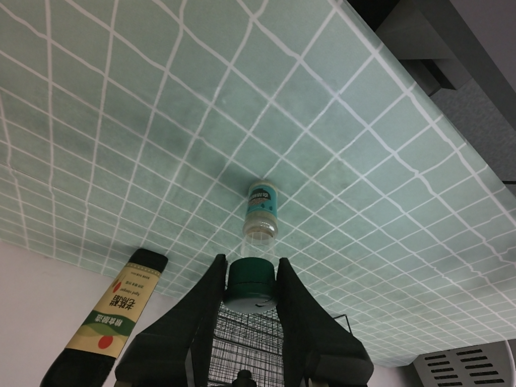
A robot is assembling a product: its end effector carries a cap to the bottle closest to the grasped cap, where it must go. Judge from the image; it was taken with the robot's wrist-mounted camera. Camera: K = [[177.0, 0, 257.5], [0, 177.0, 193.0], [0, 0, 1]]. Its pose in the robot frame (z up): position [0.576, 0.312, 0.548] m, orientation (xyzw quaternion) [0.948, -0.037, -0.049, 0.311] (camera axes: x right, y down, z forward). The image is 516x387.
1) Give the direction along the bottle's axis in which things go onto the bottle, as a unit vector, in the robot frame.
[0.00, 0.00, -1.00]
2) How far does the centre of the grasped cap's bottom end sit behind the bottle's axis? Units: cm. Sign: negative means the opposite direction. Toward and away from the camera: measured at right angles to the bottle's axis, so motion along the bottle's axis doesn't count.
-1.66
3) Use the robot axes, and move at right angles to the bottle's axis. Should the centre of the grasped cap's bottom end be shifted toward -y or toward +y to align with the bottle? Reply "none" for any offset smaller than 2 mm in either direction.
-y
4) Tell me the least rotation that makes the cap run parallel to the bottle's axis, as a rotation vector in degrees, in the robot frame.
[-4, -4, 0]
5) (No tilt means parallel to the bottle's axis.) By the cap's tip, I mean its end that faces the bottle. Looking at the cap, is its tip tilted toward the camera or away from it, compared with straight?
toward
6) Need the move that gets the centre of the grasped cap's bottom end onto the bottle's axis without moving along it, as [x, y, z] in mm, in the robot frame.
[1.1, -16.9, 0.0]
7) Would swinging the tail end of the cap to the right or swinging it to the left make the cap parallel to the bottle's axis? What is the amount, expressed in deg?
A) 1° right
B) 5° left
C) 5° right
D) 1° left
B
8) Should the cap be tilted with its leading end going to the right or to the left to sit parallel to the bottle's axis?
Right
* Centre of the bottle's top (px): [257, 254]
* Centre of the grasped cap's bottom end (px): [251, 268]
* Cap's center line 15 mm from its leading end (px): [251, 290]
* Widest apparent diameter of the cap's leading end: 45 px
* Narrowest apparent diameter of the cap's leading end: 22 px
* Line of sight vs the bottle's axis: 56°
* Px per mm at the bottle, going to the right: 1.1
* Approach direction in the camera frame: [0.07, -0.59, 0.80]
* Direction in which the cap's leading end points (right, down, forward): [-0.01, -0.65, 0.76]
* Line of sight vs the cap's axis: 63°
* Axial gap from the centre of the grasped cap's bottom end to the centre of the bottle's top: 2.38 cm
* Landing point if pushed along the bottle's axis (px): [254, 242]
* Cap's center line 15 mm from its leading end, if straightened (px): [249, 289]
